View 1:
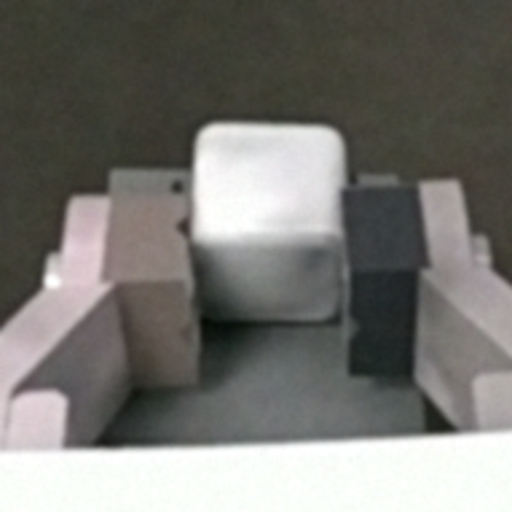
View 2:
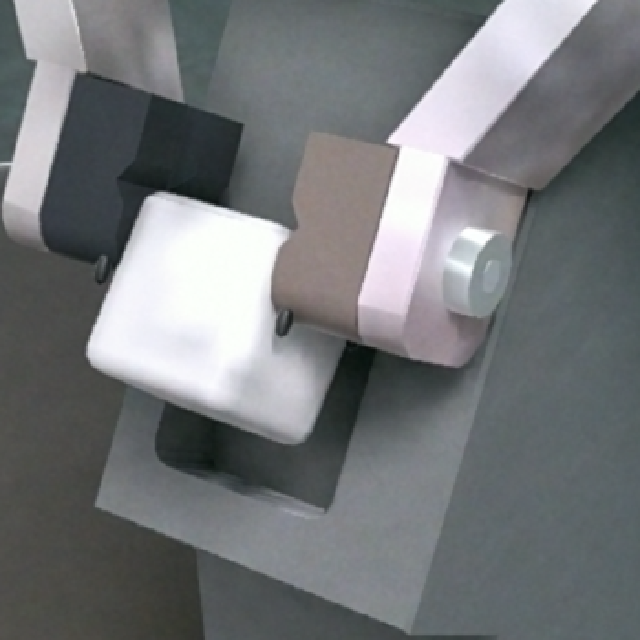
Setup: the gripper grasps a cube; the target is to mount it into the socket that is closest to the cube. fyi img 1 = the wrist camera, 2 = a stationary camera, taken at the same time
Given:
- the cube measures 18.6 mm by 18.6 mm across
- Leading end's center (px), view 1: x=265, y=267
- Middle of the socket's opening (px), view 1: x=279, y=262
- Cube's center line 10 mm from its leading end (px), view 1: x=268, y=219
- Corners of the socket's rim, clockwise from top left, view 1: x=194, y=202, x=361, y=206, x=371, y=326, x=188, y=323
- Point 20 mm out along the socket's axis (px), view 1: x=285, y=146
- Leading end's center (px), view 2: x=274, y=344
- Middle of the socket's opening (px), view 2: x=265, y=383
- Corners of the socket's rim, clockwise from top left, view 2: x=207, y=246, x=390, y=300, x=325, y=526, x=149, y=459
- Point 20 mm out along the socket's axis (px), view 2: x=149, y=364
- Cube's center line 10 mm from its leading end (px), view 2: x=223, y=317
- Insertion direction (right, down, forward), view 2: [0.61, 0.05, 0.79]
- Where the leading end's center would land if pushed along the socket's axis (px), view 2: x=291, y=347
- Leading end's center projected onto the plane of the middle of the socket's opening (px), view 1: x=264, y=284
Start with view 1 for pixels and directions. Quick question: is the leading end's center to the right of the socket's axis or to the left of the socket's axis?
Left
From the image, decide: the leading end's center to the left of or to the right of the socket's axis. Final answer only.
Left
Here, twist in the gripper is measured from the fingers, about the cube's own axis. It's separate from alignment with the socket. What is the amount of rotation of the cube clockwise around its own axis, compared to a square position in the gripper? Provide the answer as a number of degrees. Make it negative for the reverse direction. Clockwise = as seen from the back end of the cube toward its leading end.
1
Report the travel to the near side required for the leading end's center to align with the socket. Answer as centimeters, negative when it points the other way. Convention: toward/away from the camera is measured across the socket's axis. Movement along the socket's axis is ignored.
-0.44
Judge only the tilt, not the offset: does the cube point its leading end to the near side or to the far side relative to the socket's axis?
Far side
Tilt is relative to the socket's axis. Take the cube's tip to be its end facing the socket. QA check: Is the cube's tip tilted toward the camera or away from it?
The tip is tilted 10° away from the camera.
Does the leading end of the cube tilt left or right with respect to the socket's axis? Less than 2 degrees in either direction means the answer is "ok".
ok
